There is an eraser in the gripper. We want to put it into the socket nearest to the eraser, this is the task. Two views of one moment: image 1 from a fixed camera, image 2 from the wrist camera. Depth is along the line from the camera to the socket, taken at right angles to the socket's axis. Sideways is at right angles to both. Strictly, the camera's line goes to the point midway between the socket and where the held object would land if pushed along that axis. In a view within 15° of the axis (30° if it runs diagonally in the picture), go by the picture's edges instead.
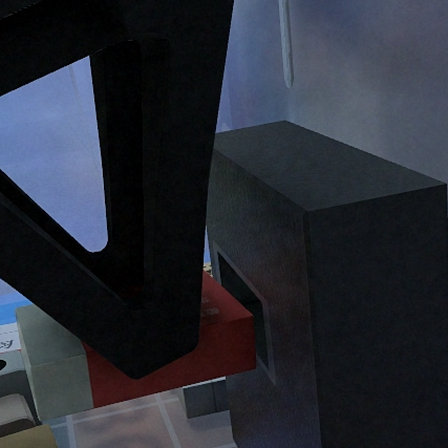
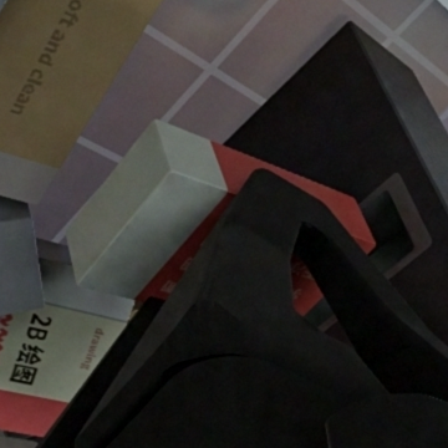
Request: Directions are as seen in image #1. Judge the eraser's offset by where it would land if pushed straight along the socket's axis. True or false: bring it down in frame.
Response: False
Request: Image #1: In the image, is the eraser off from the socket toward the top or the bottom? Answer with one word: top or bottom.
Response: bottom
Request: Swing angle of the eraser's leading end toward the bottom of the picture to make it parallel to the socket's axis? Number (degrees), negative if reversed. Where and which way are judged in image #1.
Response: 1
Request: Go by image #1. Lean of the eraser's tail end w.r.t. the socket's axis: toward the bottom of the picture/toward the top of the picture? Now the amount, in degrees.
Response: Down, 1 deg
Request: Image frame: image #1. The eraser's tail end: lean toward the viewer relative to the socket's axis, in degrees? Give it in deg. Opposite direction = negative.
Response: 7
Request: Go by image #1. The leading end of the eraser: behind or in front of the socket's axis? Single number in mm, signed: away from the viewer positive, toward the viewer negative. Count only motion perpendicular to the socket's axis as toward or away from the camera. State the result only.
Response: -2.0
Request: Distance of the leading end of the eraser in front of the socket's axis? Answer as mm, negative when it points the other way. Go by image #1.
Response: 2.0
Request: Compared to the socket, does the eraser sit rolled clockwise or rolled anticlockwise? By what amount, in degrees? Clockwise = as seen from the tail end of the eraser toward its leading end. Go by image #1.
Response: 0 deg
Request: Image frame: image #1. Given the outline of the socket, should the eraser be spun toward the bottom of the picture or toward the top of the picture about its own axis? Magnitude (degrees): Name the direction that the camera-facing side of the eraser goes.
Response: 0 deg
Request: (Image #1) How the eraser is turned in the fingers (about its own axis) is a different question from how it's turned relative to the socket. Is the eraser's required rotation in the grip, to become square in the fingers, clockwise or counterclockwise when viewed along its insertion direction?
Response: Counterclockwise
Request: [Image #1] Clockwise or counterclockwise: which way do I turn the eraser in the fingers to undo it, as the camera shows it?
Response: counterclockwise
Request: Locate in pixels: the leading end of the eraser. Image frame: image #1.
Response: [228, 314]
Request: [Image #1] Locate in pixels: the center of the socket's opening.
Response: [241, 305]
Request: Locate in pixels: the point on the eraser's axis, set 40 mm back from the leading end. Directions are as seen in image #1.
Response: [45, 356]
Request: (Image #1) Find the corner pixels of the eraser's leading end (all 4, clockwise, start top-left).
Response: [203, 267], [255, 314], [258, 369], [206, 314]
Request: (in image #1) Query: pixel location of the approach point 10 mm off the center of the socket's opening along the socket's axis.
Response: [196, 315]
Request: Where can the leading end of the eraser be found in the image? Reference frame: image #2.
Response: [319, 268]
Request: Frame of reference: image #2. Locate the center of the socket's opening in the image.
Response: [341, 267]
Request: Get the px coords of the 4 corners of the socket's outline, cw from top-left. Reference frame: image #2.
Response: [275, 284], [387, 188], [415, 248], [295, 345]
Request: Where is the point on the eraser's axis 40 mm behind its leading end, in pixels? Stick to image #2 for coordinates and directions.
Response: [135, 210]
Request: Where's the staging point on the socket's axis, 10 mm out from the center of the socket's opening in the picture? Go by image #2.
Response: [305, 249]
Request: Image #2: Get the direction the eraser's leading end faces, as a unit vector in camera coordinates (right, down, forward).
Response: [0.71, 0.21, 0.68]
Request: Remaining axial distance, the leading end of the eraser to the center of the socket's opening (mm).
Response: 3.6 mm
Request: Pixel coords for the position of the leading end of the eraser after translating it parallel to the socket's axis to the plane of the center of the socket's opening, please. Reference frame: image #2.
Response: [331, 274]
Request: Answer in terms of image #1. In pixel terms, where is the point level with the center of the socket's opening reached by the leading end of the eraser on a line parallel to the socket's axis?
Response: [244, 311]
